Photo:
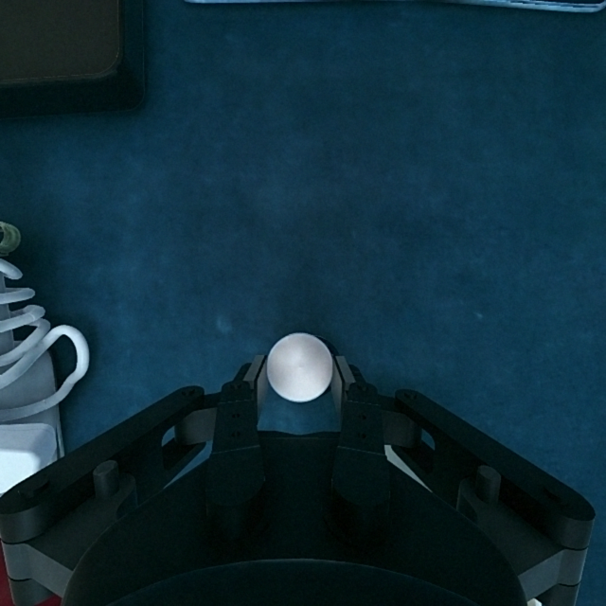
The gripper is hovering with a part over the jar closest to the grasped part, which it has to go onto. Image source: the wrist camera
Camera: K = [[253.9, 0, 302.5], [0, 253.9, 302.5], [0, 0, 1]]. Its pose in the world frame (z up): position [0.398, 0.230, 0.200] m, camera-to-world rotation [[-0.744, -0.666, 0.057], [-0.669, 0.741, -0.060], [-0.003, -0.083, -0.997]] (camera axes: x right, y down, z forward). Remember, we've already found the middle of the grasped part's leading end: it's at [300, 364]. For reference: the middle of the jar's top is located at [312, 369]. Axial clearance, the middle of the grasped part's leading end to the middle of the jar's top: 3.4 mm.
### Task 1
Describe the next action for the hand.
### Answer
Shift the part 8 mm right and 4 mm toward the bottom of the picture. Then slide it straight on.
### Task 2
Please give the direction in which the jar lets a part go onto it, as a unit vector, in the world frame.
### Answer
[0.00, 0.00, -1.00]
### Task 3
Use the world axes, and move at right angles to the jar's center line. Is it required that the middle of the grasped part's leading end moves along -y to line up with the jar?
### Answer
Yes
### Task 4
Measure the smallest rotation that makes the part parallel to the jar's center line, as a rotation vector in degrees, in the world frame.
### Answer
[-1, 0, 0]
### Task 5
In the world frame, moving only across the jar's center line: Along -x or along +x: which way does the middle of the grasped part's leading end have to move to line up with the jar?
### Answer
-x
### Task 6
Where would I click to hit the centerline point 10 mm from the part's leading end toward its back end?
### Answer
[299, 366]
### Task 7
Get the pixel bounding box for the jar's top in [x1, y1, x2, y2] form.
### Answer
[285, 341, 340, 397]
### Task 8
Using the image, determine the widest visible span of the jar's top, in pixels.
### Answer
57
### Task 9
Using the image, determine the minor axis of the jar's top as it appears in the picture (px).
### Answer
55
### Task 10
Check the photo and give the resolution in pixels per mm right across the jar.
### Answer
1.5
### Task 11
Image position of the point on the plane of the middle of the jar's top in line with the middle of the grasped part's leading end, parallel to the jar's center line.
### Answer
[300, 363]
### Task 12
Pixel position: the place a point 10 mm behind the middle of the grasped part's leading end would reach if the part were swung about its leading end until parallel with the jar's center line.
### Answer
[299, 367]
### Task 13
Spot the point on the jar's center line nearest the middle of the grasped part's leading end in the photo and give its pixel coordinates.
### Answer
[312, 370]
